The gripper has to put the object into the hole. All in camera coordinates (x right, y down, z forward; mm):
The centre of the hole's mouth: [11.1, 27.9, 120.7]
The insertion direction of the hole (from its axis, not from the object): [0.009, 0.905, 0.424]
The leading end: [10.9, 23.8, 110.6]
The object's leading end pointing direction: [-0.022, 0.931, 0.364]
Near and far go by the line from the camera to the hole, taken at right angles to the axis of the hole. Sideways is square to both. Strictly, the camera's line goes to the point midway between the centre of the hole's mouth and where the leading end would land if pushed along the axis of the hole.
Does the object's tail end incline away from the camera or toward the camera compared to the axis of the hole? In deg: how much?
Away, 4.0°
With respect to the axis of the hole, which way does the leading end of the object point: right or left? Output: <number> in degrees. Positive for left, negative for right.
1.3
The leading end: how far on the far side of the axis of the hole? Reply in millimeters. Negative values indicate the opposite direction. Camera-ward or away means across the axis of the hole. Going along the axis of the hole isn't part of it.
-7.4
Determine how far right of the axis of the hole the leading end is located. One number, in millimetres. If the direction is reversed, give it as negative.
0.7
